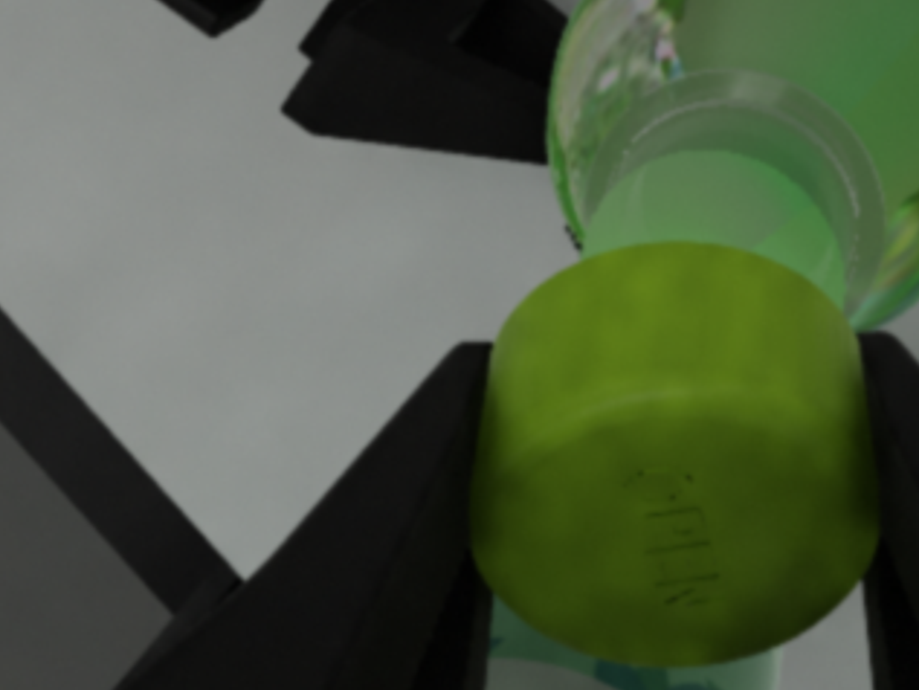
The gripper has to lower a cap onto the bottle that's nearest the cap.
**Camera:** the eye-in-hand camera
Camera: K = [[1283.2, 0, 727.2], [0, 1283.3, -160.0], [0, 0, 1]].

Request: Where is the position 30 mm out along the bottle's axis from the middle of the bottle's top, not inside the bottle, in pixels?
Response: [649, 455]

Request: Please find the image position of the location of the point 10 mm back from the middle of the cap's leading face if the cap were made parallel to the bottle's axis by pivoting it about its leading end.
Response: [653, 456]

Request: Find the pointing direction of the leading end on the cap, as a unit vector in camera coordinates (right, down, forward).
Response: [-0.03, -0.42, 0.91]

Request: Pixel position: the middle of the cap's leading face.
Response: [676, 387]

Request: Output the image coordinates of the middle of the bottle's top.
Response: [710, 281]

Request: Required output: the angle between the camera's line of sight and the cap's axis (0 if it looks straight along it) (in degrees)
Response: 48.0 degrees

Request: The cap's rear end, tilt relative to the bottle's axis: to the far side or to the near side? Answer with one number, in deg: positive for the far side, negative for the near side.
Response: 16.9

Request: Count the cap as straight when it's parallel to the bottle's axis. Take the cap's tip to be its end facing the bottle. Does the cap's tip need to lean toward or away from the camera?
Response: It needs to lean away from the camera.

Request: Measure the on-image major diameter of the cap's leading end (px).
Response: 377 px

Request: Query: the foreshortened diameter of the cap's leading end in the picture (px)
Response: 273 px

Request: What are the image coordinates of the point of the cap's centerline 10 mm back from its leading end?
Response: [675, 498]

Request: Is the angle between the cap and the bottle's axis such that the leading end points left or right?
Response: Left

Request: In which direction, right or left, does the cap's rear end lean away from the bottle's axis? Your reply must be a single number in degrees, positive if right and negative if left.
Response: 14.6

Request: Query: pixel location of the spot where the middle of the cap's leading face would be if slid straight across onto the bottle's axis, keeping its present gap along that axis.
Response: [674, 383]

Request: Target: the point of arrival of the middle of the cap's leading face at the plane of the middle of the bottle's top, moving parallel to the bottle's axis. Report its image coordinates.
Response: [712, 285]
